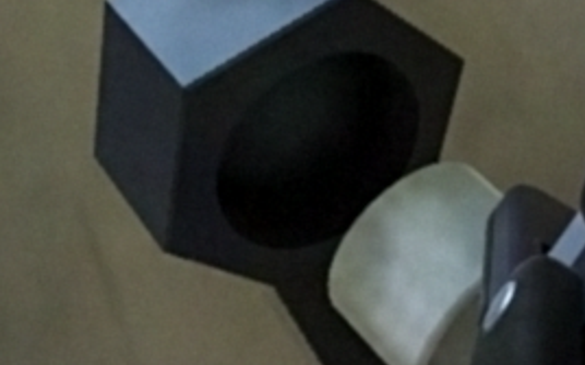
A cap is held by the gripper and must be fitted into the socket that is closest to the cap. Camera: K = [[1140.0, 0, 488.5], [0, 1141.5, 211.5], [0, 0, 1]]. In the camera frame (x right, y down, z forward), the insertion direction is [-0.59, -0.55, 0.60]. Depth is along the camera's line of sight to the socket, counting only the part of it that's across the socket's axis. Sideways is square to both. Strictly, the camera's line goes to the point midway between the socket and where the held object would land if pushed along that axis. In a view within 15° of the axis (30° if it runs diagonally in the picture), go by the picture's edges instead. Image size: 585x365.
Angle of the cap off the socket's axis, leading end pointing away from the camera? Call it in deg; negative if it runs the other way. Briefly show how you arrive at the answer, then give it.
If it were straight, the cap would be seen about 52° from end-on
It's seen about 59° from end-on
Its tail end leans 59 - 52 = 7° away from the camera, so its leading end points toward the camera
Answer: -7

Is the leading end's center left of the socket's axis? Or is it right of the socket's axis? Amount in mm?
right, 0.2 mm

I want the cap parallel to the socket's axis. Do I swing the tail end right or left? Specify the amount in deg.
left, 1 degree

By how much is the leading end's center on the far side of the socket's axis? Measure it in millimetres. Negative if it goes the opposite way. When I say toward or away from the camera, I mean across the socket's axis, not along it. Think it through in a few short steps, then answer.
Leading end at (409, 241), socket at (323, 154)
Gap along the axis ≈ 9.9 mm
Pushed straight in, it lands at (370, 201)
Its miss has a component of 66.4 px away from the camera
Scale that way ≈ 5.12 px/mm
Offset = 66.4 / 5.12 = 13.0 mm
Answer: 13.0
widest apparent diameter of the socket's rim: 232 px
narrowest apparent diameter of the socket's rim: 163 px
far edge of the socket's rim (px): (375, 208)
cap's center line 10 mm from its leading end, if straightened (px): (451, 285)
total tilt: 8 degrees
